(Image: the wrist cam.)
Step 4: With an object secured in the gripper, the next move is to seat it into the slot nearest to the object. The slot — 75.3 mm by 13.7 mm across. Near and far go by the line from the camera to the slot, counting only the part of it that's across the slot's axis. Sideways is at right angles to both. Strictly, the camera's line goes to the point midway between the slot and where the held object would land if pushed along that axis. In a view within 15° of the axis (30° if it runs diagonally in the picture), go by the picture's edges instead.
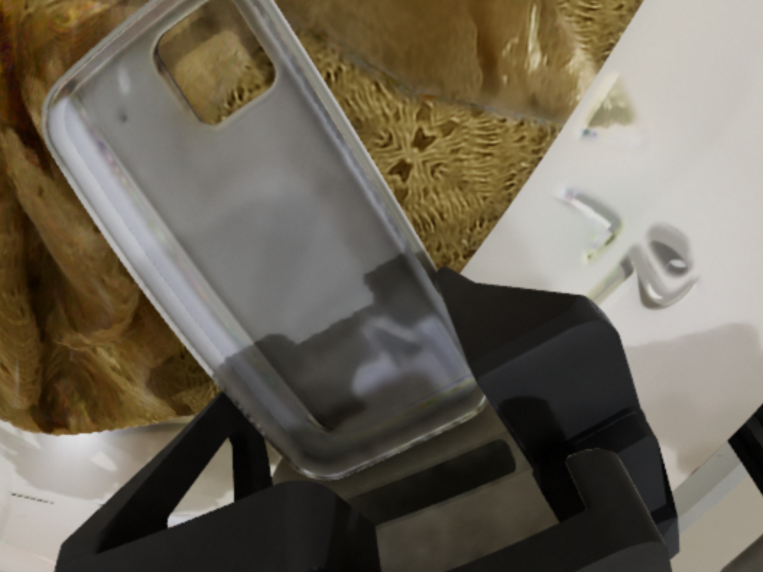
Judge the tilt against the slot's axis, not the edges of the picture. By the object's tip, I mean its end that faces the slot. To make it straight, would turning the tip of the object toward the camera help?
No
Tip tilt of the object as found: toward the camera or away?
As found, the tip is tilted 14° toward the camera.
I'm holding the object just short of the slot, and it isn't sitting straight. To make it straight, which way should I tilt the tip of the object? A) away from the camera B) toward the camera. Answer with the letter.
A
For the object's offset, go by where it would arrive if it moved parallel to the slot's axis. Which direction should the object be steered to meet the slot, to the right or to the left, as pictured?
It should be steered to the left.
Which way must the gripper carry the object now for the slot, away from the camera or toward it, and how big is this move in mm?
Toward the camera, 10.4 mm.
